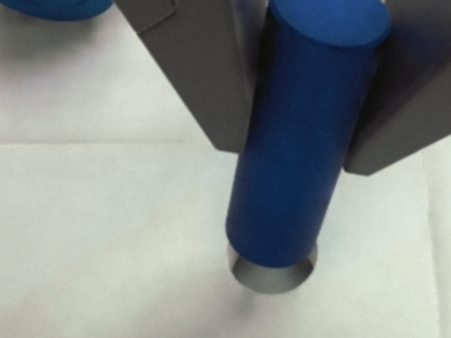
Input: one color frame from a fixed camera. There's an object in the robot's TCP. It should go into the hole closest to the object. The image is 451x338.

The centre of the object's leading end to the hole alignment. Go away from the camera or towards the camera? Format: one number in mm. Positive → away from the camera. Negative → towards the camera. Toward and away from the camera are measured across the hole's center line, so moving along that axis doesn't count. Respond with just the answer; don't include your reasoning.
+1.8

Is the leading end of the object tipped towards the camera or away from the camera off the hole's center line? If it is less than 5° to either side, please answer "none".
towards

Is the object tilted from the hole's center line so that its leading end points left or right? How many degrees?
left, 10°

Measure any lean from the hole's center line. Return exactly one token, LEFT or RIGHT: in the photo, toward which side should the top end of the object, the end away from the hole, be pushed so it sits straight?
LEFT

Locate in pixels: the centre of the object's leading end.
(270, 232)

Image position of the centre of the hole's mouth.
(272, 251)

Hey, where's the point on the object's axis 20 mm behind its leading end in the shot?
(290, 157)

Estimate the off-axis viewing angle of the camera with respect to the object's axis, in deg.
37°

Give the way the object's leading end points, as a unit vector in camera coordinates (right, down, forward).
[-0.23, 0.61, 0.76]

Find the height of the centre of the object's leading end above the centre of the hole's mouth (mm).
12.7 mm

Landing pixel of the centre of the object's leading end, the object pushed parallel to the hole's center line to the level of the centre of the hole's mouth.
(271, 260)

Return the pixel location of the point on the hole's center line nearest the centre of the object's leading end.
(271, 222)
